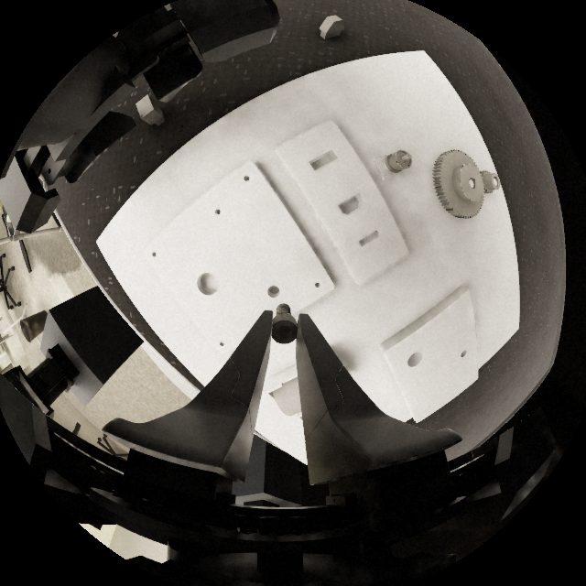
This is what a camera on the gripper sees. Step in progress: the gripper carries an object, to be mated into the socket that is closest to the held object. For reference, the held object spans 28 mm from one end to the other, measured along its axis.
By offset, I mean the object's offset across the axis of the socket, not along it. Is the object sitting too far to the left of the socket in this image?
No
